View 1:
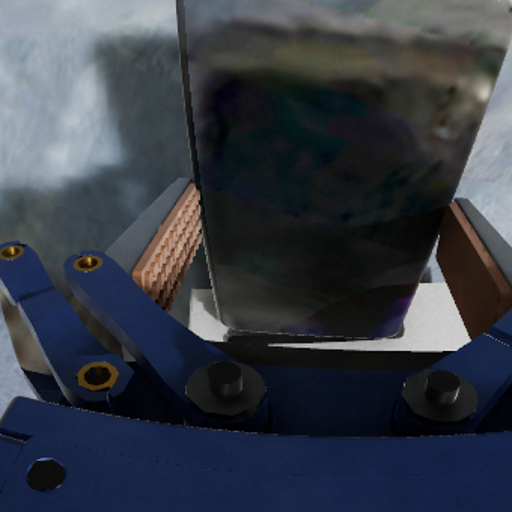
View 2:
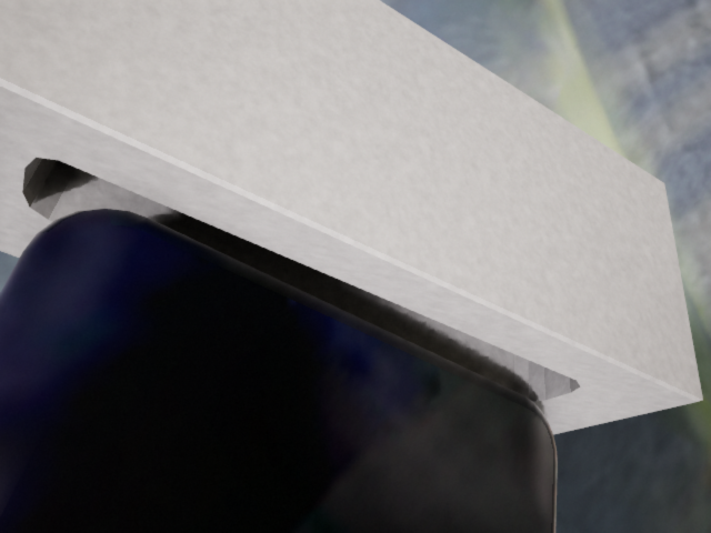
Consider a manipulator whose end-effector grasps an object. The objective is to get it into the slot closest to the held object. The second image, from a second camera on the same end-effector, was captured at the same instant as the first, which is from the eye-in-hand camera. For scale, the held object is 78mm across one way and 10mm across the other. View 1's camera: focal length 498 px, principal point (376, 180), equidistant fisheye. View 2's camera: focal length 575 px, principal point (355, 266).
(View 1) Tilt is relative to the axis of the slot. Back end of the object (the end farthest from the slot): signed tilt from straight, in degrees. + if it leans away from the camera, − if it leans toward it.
4°
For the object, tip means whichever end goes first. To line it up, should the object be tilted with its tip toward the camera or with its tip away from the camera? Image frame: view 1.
Tilt it 4° with its tip away from the camera.
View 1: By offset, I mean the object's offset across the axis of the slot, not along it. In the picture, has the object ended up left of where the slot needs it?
Yes
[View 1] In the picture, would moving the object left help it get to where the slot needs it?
No
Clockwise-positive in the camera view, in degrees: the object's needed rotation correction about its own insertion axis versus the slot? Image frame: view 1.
-6°
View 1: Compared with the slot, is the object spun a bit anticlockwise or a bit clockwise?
clockwise
